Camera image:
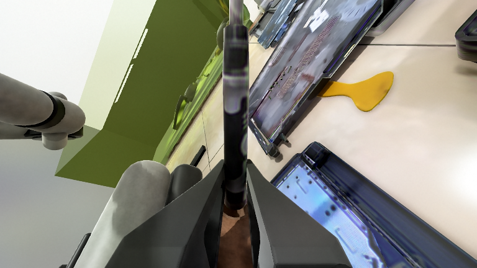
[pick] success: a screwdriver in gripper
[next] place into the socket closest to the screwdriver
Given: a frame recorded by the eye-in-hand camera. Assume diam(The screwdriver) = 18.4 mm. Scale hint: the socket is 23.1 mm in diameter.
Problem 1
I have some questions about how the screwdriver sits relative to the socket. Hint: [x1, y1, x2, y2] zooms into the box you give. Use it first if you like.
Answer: [170, 130, 290, 250]
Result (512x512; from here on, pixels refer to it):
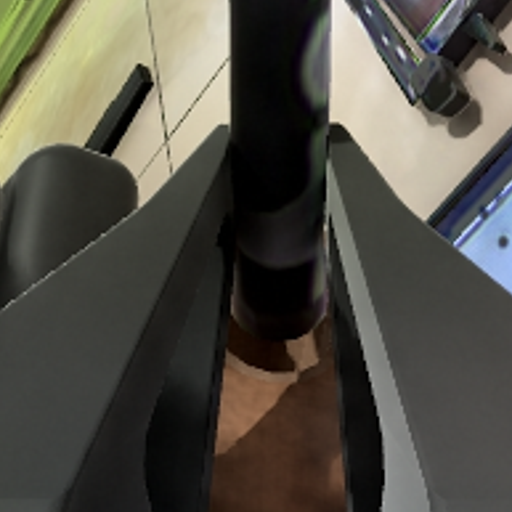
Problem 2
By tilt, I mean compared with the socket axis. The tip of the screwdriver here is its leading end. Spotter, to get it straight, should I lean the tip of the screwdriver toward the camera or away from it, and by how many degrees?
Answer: Toward the camera, 9°
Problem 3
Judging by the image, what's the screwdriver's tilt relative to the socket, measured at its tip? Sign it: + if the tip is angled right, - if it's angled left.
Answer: 8°
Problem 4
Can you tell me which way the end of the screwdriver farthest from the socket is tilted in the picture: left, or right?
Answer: Left
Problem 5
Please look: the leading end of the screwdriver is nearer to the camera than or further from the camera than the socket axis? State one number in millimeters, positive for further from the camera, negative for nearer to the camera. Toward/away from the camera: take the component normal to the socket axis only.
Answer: -4
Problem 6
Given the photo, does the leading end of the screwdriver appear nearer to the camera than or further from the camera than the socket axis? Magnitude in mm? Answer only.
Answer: nearer, 4 mm
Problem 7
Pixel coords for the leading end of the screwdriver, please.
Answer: [279, 304]
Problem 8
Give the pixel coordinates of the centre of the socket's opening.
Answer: [274, 325]
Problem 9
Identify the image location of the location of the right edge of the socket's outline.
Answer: [332, 338]
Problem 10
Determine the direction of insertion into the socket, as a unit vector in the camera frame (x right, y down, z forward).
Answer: [-0.17, 0.94, 0.28]
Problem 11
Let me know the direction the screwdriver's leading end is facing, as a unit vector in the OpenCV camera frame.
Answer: [-0.01, 0.91, 0.42]
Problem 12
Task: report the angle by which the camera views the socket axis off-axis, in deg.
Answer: 48°
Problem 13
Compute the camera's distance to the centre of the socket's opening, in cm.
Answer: 14.4 cm
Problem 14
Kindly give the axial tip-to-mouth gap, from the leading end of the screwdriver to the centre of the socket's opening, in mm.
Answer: 8 mm
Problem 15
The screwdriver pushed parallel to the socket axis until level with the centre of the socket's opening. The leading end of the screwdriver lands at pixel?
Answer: [272, 339]
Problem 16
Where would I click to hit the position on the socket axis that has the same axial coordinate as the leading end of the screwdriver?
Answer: [280, 291]
